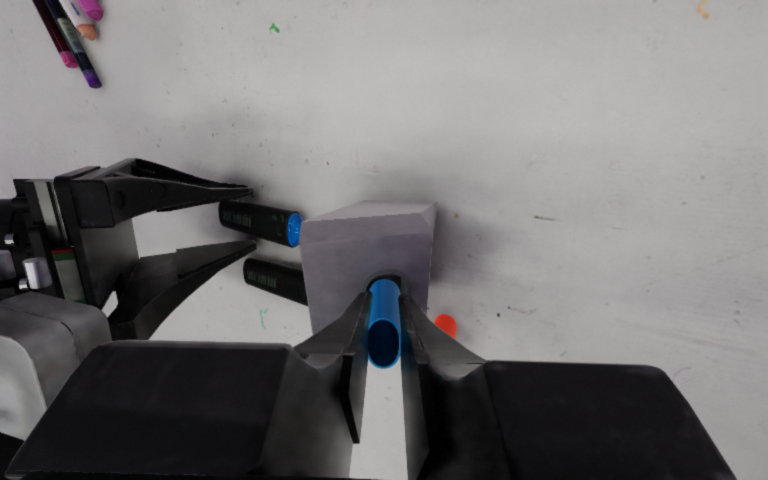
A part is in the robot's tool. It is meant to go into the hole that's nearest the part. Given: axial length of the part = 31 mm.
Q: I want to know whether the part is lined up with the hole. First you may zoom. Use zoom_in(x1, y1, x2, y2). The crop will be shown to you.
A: zoom_in(330, 240, 450, 360)
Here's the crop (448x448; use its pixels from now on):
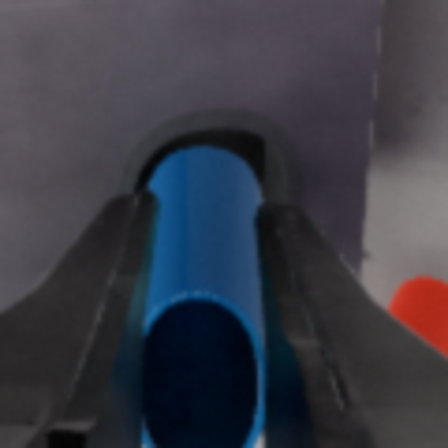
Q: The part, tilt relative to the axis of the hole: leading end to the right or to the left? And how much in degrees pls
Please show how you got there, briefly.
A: Leading end at (204,235)
30 mm back along its center line: (198,385)
If it were straight, that would be at (250,408)
The difference has a component of 43.6 px to the left
At about 8.98 px/mm, that's 43.6 / 8.98 = 4.9 mm
Its tail end leans asin(4.9 / 30) = 9° that way, so its leading end points to the right
Answer: 9 deg right
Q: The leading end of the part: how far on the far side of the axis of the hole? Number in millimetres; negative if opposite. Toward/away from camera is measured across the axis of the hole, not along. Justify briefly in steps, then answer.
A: Leading end at (204,235), hole at (210,227)
Gap along the axis ≈ 3.5 mm
Pushed straight in, it lands at (199,218)
Its miss has a component of 11.4 px nearer to the camera
Scale that way ≈ 5.63 px/mm
Offset = 11.4 / 5.63 = 2.0 mm
Answer: -2.0
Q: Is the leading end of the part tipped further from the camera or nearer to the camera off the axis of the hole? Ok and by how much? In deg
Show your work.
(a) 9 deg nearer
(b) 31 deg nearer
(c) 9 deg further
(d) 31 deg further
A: Leading end at (204,235)
30 mm back along its center line: (198,385)
If it were straight, that would be at (250,408)
The difference has a component of 30.3 px nearer to the camera
At about 6.24 px/mm, that's 30.3 / 6.24 = 4.9 mm
Its tail end leans asin(4.9 / 30) = 9° that way, so its leading end points further from the camera
Answer: c
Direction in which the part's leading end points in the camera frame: [0.02, -0.38, 0.93]
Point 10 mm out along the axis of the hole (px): (223,277)
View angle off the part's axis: 33 deg
